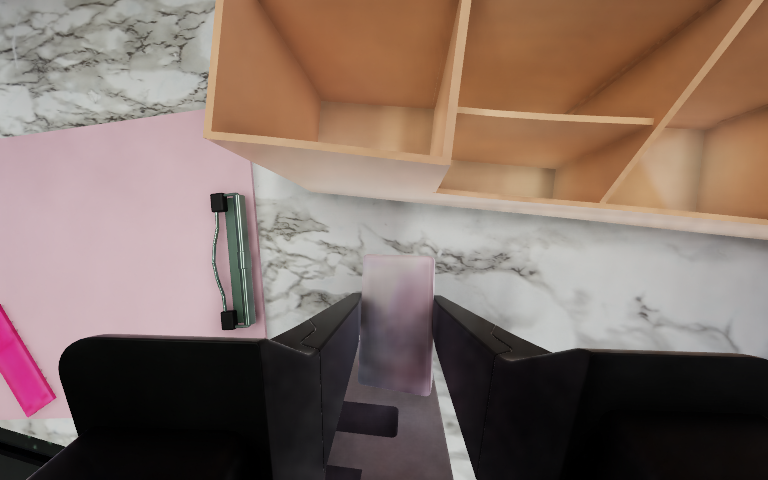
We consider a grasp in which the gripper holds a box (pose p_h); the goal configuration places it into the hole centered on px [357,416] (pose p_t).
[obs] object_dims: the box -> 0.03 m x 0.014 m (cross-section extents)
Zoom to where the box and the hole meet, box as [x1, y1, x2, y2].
[250, 200, 530, 480]
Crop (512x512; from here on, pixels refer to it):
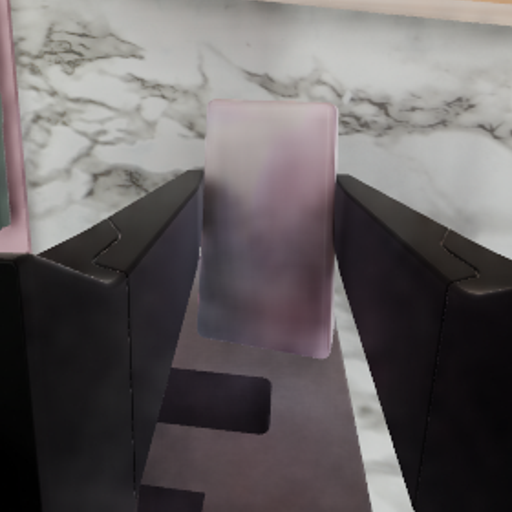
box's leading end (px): x=265, y=336
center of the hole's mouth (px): x=197, y=396
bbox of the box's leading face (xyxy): [194, 313, 333, 364]
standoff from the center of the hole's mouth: 11.5 mm
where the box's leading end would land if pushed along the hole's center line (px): x=263, y=385
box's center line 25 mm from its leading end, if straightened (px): x=270, y=228
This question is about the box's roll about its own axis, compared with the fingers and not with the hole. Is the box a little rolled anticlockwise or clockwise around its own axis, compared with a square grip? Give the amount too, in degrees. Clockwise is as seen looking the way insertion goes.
clockwise, 15 degrees
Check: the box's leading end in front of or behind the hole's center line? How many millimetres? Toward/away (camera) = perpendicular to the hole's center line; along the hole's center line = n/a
behind, 4.2 mm
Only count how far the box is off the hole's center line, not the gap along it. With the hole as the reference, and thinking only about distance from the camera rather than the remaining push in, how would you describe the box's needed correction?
Closer to the camera
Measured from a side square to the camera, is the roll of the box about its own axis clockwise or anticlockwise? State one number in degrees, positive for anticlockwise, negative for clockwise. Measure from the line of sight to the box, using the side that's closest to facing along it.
-11
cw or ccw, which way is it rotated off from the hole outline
cw
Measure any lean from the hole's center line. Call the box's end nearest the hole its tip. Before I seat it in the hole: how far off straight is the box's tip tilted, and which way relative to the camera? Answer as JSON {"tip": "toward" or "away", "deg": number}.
{"tip": "toward", "deg": 6}
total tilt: 6 degrees
